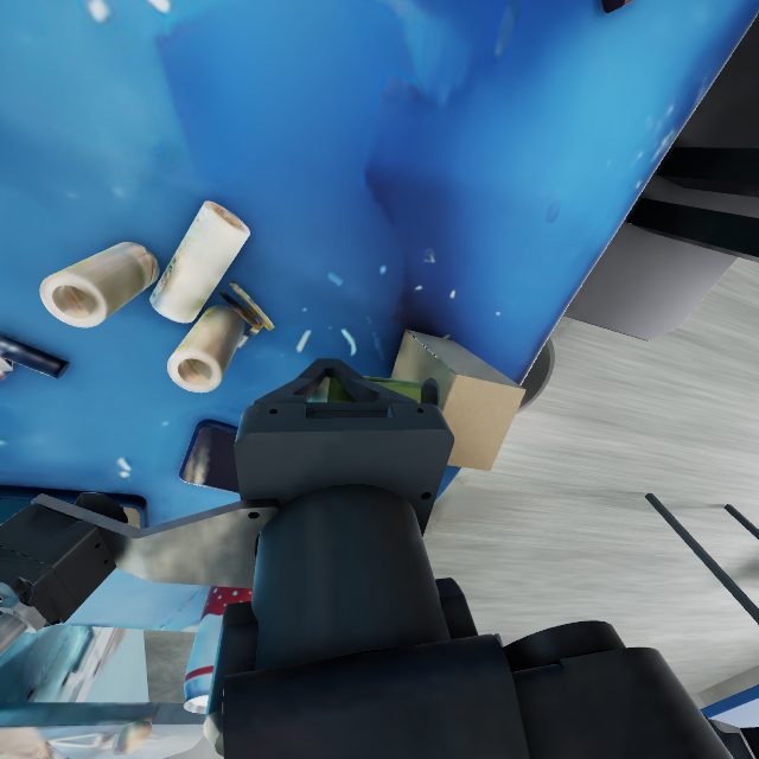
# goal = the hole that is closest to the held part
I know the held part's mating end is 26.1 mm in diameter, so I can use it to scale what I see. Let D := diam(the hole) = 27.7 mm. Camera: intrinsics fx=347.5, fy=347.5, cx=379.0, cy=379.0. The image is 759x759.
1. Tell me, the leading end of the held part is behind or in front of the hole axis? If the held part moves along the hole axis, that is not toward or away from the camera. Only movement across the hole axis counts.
behind

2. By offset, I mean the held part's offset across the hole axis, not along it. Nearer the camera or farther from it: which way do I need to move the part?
Nearer the camera.

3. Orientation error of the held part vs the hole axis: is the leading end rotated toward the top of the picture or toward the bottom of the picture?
up

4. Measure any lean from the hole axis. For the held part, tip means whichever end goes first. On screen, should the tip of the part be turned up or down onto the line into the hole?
down

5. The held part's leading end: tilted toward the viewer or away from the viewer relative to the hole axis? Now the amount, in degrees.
13° toward

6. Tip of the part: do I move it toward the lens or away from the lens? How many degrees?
Away from the lens, 13°

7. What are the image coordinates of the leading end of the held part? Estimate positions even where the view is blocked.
(416, 404)

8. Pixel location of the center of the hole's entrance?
(426, 405)

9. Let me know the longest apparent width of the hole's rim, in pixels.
48

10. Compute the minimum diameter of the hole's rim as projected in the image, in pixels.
20

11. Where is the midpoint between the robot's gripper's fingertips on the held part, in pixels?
(327, 381)

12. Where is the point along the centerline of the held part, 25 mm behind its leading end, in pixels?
(373, 399)

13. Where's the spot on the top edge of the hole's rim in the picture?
(430, 381)

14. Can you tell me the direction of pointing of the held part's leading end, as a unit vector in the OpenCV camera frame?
[0.99, 0.10, 0.05]

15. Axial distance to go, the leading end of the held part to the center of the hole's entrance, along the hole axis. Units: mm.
3.1 mm

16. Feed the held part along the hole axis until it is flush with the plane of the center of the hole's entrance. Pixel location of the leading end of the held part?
(421, 404)

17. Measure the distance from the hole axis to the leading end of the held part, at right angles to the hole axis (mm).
6.9
